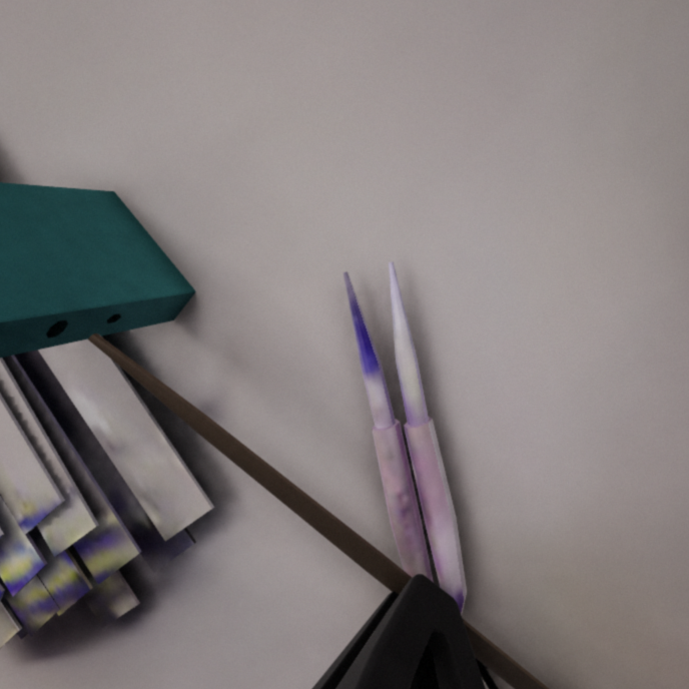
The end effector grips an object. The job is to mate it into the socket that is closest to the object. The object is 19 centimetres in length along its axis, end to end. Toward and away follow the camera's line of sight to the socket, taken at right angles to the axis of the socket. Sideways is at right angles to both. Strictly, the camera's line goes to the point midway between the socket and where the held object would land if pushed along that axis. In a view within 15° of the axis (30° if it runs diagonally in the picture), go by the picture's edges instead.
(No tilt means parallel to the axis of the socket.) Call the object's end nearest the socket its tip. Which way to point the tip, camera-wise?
Away from the camera.
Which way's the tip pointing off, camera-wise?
Toward the camera.
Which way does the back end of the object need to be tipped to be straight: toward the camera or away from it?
The back end needs to be tipped toward the camera.
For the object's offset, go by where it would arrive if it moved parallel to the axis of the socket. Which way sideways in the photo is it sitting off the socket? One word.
right
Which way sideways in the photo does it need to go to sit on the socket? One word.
left
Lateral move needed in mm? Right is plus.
-5.3 mm
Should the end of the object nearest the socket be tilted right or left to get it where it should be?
right
